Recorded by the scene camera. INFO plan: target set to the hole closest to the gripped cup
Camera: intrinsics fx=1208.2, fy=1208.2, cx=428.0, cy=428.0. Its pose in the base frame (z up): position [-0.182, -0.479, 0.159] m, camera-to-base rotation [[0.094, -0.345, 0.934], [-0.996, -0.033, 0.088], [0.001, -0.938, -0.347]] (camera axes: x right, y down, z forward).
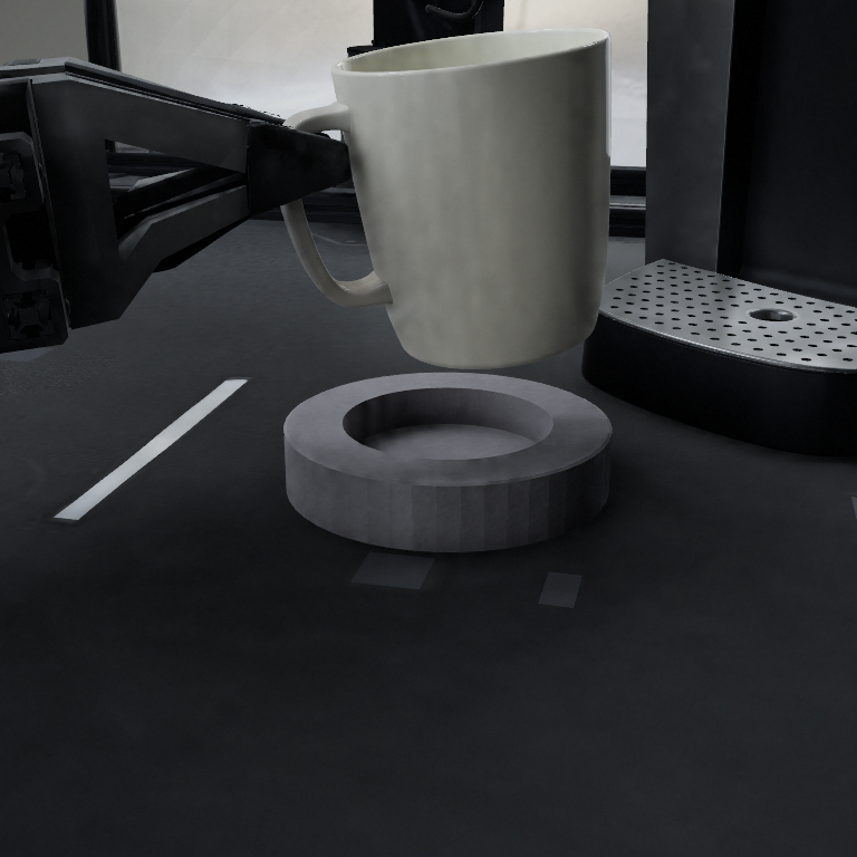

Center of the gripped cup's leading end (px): (498, 337)
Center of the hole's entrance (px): (447, 420)
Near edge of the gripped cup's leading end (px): (500, 370)
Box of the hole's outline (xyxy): [342, 387, 553, 459]
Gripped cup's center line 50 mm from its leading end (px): (482, 177)
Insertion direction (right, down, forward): [0.00, 0.94, 0.35]
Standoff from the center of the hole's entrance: 33.1 mm
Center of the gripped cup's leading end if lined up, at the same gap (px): (448, 324)
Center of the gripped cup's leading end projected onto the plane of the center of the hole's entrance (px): (496, 436)
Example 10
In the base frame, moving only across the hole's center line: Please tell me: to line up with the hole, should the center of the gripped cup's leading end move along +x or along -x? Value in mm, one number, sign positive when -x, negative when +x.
-13.1
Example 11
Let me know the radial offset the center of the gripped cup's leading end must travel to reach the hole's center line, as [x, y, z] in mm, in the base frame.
[13.1, 16.7, 0.0]
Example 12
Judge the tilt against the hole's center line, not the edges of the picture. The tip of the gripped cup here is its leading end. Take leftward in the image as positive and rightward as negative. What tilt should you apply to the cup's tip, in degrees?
7°
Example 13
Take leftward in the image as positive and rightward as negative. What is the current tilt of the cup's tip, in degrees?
-7°
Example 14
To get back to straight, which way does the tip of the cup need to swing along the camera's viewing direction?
Toward the camera
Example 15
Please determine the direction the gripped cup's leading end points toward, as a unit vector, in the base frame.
[0.06, -0.11, -0.99]
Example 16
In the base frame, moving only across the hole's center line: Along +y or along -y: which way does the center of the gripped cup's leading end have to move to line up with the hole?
+y
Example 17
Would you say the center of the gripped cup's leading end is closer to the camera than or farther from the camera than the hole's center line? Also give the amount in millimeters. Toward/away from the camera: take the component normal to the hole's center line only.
Closer, 14.0 mm
